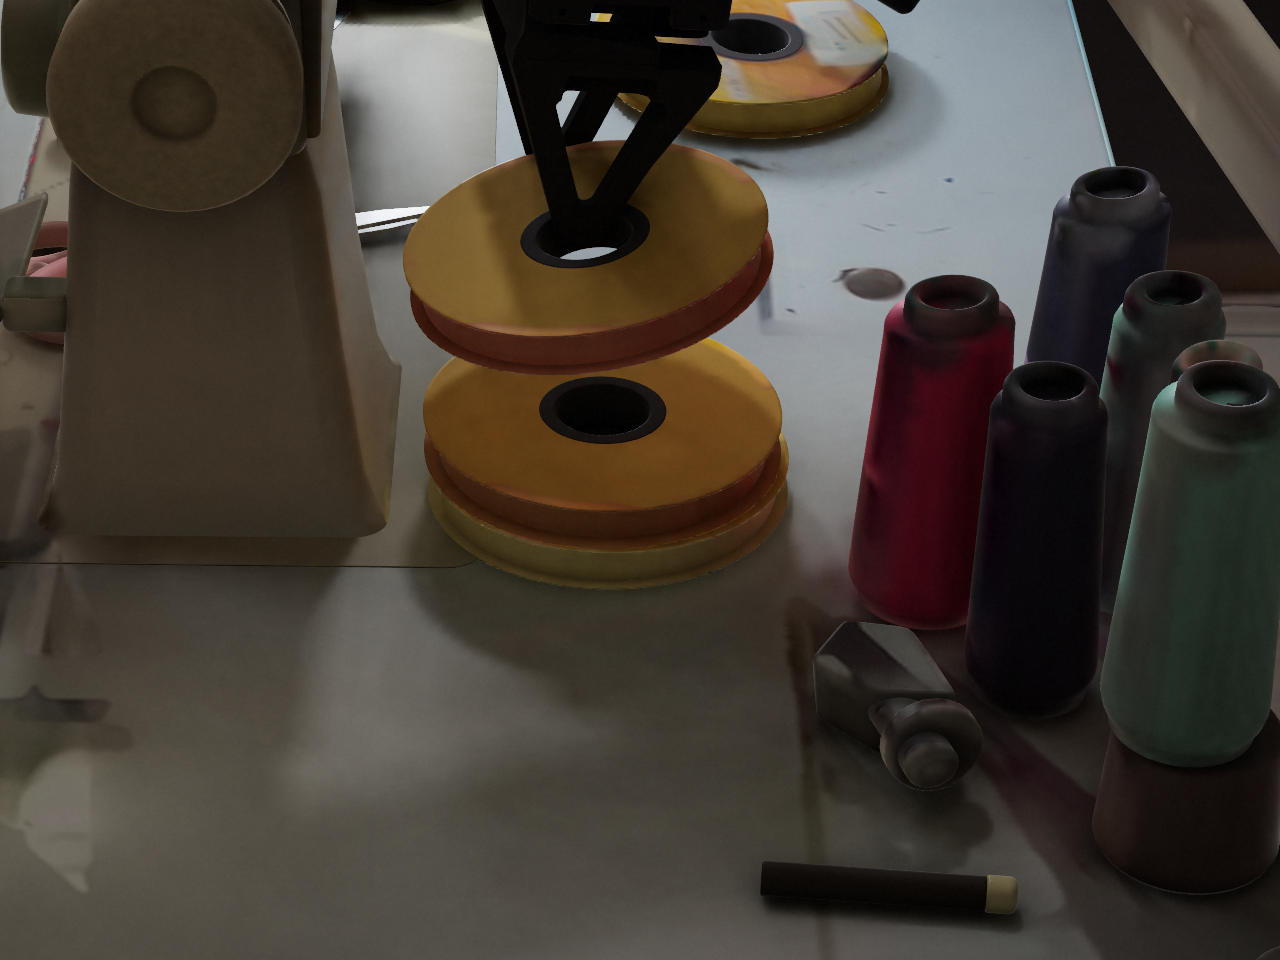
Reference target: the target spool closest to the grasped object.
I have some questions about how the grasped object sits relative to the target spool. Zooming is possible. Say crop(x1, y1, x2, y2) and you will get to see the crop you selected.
crop(220, 0, 950, 730)
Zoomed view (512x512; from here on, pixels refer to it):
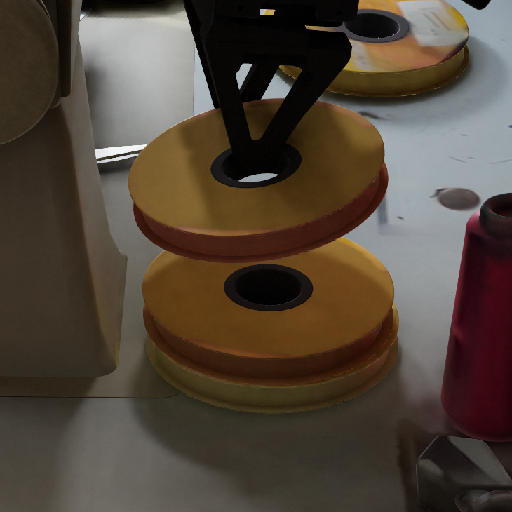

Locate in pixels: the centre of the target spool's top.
(268, 286)

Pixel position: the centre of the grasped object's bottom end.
(260, 191)

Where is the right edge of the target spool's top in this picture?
(396, 289)

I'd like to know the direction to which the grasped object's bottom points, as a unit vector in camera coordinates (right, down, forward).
[0.12, 0.82, 0.56]

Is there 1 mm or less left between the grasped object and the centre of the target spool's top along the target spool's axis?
no

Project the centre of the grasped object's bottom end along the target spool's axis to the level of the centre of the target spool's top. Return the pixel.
(258, 281)

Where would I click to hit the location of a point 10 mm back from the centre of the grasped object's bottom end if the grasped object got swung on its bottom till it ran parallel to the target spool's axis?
(261, 172)

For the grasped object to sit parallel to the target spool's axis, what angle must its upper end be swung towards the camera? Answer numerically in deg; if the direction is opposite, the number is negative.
-2

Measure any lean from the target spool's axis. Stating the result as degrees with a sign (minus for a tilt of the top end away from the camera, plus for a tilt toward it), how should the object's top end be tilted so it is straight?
-2°

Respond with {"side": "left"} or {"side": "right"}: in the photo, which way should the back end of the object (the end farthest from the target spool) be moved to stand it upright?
{"side": "right"}

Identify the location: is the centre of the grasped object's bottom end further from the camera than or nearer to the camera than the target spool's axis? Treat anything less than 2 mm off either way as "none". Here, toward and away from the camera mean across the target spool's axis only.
further

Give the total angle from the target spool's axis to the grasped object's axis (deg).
9
